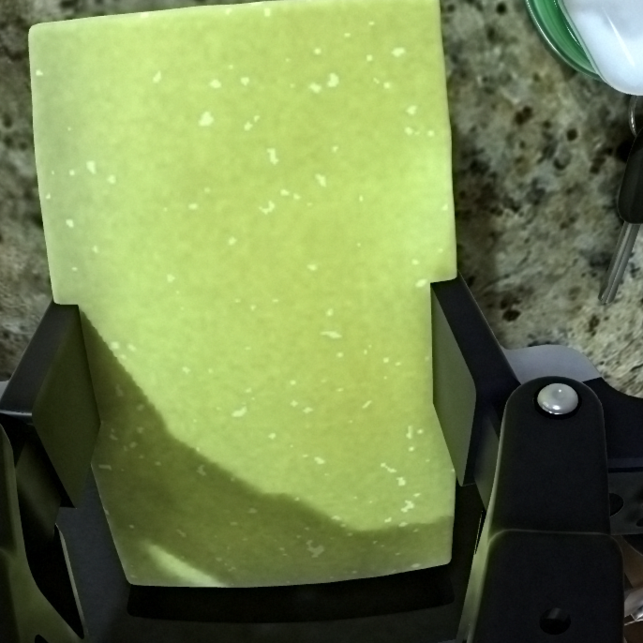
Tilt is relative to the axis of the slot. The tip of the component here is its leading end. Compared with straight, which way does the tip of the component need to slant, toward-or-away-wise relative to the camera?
Away from the camera
